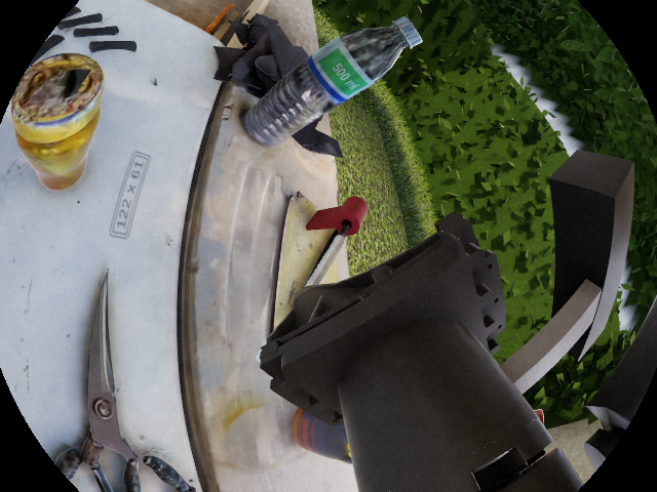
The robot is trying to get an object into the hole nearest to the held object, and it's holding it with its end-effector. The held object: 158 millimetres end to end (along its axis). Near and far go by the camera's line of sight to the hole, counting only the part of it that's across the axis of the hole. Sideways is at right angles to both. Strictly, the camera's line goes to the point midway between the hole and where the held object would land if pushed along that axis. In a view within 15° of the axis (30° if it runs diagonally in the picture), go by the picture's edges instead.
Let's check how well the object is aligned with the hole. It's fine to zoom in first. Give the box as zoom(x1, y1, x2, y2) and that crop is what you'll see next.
zoom(300, 190, 410, 300)
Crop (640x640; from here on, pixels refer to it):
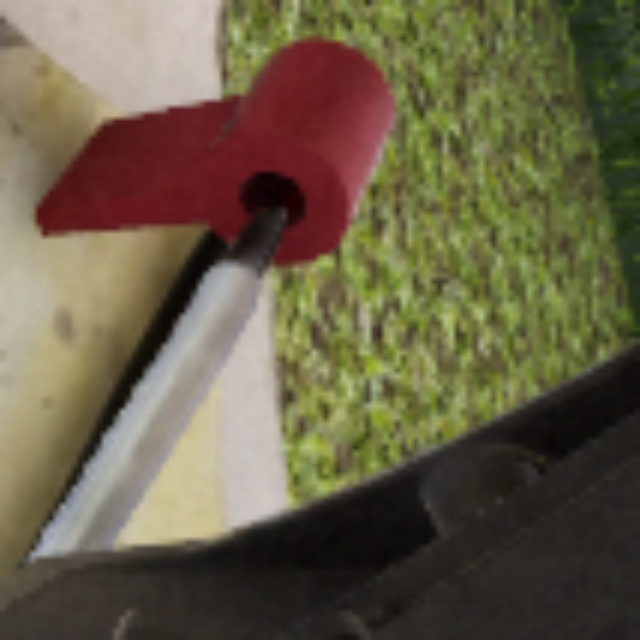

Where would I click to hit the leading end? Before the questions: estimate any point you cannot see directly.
[277, 212]

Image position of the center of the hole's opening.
[272, 200]

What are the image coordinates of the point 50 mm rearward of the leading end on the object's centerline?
[168, 389]

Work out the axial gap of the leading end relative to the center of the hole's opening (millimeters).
2.0 mm

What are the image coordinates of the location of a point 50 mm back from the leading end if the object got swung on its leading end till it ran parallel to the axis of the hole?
[184, 389]

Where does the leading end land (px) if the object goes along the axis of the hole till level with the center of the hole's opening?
[280, 206]

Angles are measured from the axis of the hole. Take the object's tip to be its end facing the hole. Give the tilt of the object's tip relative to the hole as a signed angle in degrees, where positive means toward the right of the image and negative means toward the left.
+2°

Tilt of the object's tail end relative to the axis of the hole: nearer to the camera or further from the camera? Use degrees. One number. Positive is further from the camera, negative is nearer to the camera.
2

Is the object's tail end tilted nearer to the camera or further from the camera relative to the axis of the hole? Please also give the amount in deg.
Further, 2°
